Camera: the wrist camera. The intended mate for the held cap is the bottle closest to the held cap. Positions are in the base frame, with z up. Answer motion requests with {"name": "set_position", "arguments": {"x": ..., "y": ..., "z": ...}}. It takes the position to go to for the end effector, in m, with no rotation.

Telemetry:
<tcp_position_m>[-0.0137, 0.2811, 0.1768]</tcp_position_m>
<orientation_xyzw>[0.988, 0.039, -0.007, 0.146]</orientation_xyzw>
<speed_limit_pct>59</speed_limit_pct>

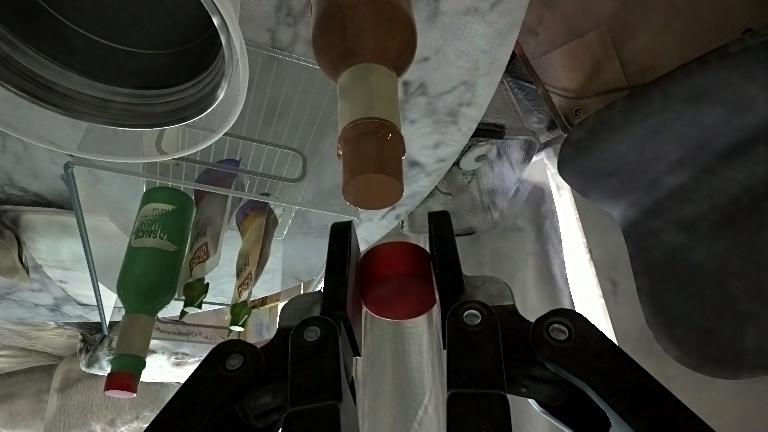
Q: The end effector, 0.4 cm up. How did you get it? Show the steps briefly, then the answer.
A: Now at [-0.0137, 0.2811, 0.1768]
Move by [0.0000, 0.0000, 0.0040]
x: -0.0137 + 0.0000 = -0.0137
y: 0.2811 + 0.0000 = 0.2811
z: 0.1768 + 0.0040 = 0.1808
Final answer: {"name": "set_position", "arguments": {"x": -0.0137, "y": 0.2811, "z": 0.1808}}
